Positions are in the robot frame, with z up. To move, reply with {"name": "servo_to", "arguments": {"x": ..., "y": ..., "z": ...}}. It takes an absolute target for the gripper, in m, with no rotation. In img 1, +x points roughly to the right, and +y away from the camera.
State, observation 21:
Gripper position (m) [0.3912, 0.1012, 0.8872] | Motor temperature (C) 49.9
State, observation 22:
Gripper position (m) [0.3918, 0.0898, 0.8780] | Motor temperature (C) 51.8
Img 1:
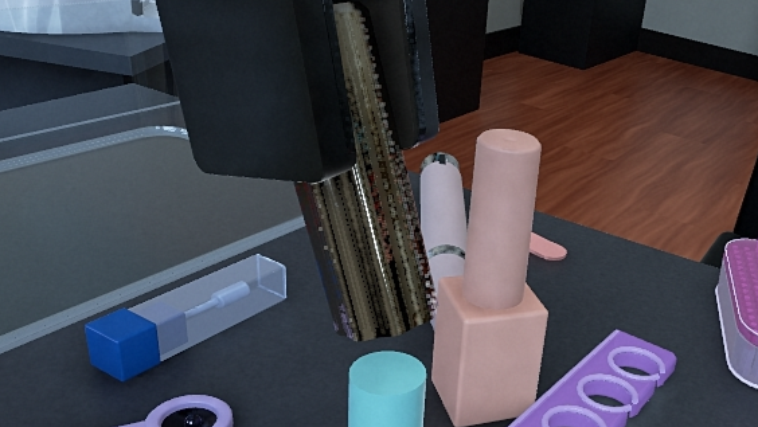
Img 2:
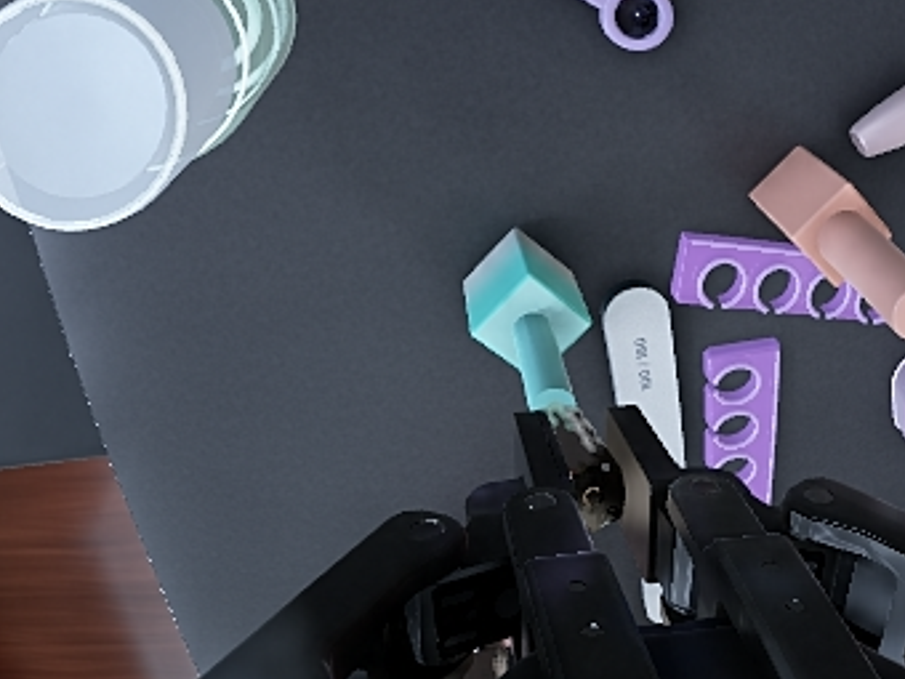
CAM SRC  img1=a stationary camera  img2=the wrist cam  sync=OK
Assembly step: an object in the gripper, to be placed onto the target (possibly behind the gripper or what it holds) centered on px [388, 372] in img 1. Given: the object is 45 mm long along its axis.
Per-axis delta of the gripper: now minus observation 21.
[0.0006, -0.0114, -0.0092]
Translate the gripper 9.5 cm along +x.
{"name": "servo_to", "arguments": {"x": 0.4868, "y": 0.0898, "z": 0.8780}}
